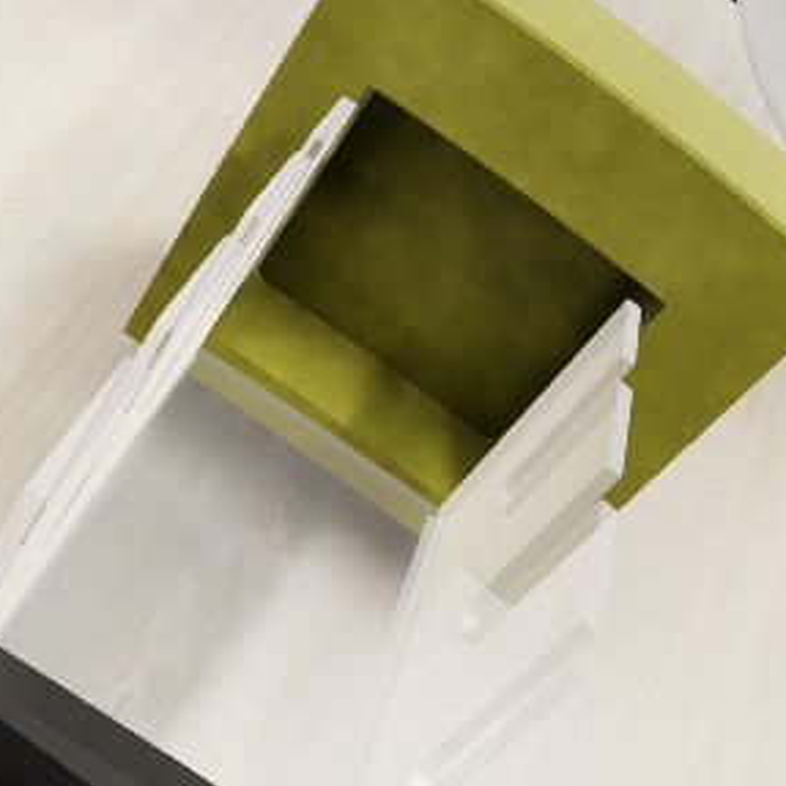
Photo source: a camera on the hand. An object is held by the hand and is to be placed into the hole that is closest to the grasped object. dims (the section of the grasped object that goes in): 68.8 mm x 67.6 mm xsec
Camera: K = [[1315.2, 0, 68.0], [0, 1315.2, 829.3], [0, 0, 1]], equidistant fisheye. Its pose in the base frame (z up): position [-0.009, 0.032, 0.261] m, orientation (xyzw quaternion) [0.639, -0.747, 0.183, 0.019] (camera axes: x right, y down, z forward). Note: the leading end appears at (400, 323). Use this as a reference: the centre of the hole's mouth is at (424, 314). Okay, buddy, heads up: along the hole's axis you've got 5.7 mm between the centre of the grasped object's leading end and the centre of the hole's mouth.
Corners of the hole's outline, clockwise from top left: (368, 84), (666, 305), (465, 514), (207, 331)
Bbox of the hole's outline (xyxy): [207, 84, 666, 514]
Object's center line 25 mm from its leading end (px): (374, 378)
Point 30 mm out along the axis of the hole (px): (386, 384)
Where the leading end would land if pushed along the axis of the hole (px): (407, 310)
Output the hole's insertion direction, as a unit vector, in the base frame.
[0.73, -0.65, -0.21]
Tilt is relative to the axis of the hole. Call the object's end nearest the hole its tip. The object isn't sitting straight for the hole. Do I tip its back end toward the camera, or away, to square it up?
Away
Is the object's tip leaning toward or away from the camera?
It's leaning away from the camera.
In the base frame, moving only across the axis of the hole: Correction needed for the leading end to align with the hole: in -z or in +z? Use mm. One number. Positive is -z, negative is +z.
-1.7
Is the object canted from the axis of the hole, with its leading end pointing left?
Yes
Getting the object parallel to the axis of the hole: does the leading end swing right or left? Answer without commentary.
Right
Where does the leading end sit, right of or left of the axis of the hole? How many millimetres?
3.3 mm left
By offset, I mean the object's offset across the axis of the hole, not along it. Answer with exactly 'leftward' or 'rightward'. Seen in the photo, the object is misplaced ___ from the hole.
leftward
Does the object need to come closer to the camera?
Yes.
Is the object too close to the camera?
No.
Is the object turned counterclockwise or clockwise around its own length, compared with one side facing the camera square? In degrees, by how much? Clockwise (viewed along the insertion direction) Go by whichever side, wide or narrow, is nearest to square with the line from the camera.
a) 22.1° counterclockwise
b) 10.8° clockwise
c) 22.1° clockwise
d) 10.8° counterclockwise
b
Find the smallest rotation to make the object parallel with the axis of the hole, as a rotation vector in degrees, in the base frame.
[-3, -3, -1]
